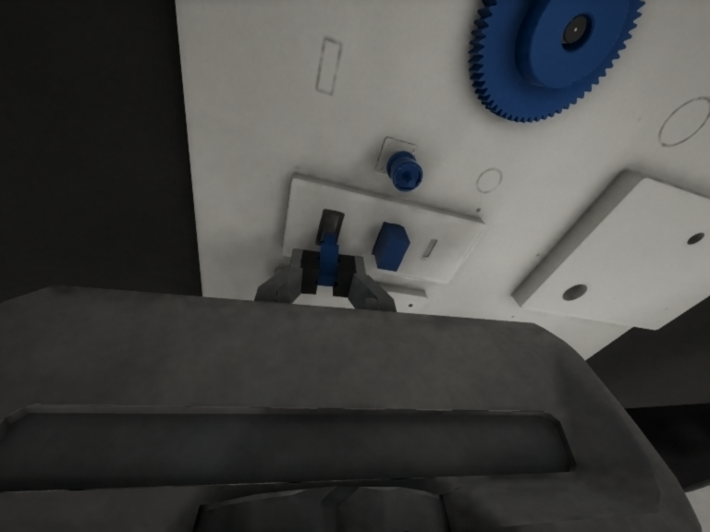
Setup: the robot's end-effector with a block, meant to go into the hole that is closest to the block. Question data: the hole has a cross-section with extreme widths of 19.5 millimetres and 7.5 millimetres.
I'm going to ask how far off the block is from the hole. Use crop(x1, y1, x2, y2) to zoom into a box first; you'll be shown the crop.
crop(280, 190, 380, 290)
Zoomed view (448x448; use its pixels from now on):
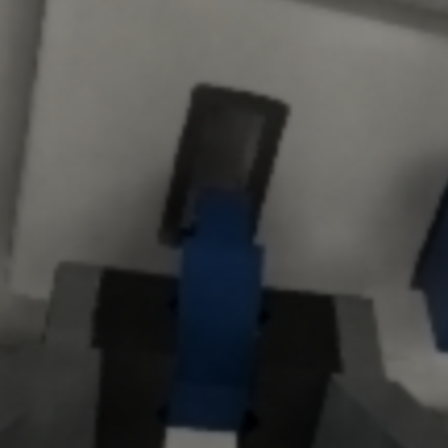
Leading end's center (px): (216, 237)
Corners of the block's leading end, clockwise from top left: (198, 185), (251, 191), (232, 284), (184, 279)
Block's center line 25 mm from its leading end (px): (208, 397)
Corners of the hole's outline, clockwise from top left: (209, 102), (268, 115), (233, 241), (178, 231)
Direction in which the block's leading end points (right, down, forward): [-0.02, -0.81, 0.59]
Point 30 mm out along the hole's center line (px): (220, 317)
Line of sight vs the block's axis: 49°
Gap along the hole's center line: 3.8 mm
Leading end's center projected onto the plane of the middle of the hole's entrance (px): (216, 221)
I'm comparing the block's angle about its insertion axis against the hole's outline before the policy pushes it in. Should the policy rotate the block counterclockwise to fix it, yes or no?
No.
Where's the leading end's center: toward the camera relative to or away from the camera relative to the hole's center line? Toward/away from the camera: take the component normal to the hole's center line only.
Away
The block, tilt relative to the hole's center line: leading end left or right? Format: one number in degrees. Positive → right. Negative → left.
2
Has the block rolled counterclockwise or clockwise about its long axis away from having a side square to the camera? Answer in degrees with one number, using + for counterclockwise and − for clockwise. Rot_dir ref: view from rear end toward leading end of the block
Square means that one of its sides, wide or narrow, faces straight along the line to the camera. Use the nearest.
-5
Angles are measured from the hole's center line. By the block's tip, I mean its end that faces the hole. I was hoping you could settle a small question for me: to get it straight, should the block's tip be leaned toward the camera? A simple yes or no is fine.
No
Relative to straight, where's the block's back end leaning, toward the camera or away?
It's leaning away from the camera.
